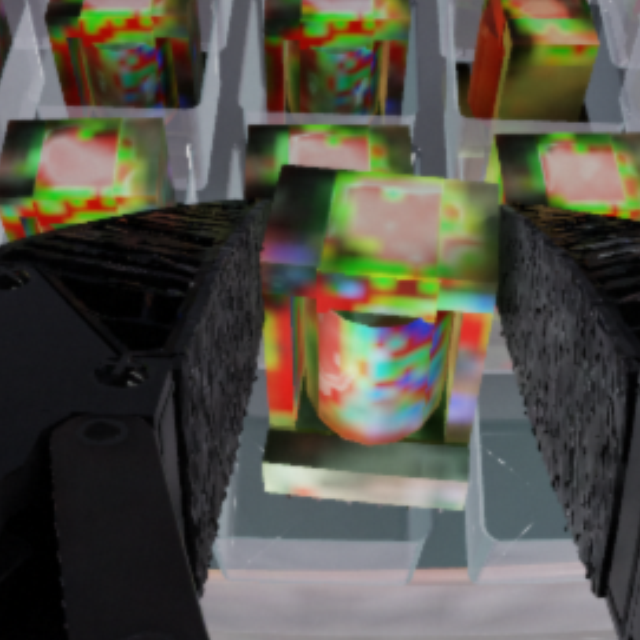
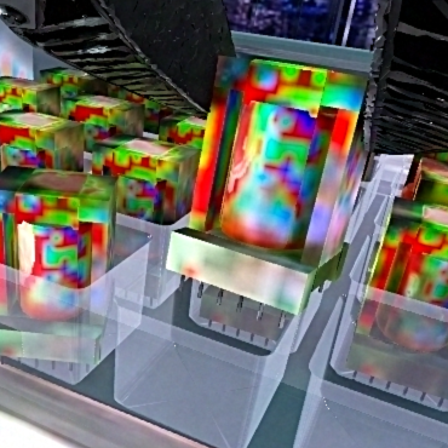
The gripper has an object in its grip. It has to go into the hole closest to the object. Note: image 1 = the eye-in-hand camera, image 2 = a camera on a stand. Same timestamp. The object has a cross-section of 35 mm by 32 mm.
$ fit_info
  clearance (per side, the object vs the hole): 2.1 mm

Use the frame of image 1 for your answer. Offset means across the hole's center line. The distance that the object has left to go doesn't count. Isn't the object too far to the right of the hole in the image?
Yes
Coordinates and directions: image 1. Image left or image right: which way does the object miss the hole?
Image right
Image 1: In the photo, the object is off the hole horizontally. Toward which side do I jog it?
The left side
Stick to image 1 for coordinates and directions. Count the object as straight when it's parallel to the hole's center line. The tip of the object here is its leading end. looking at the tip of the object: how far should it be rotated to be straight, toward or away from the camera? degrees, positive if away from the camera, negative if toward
+9°
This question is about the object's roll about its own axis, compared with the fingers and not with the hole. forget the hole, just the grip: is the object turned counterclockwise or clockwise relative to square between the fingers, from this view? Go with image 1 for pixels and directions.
clockwise
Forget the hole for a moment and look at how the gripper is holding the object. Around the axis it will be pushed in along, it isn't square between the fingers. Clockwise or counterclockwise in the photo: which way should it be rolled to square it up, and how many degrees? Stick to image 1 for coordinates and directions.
counterclockwise, 6 degrees
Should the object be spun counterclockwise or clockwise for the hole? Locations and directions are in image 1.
Counterclockwise
